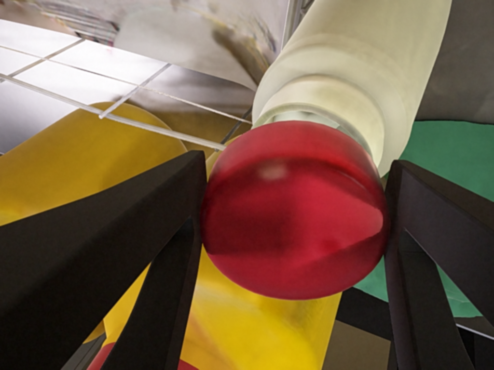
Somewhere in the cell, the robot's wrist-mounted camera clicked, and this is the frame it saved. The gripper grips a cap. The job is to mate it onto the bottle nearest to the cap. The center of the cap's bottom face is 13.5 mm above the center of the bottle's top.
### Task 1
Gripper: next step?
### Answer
Tilt the cap's back end 14 degrees left and 8 degrees away from the camera, pivoting on its leading end. Then push it straight on.
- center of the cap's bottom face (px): (292, 198)
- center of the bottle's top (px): (305, 165)
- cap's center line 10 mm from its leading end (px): (292, 226)
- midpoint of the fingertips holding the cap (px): (294, 181)
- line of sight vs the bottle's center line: 36 degrees
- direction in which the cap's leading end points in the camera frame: [0.10, -0.55, 0.83]
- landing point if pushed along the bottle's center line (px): (308, 166)
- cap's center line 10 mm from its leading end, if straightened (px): (278, 226)
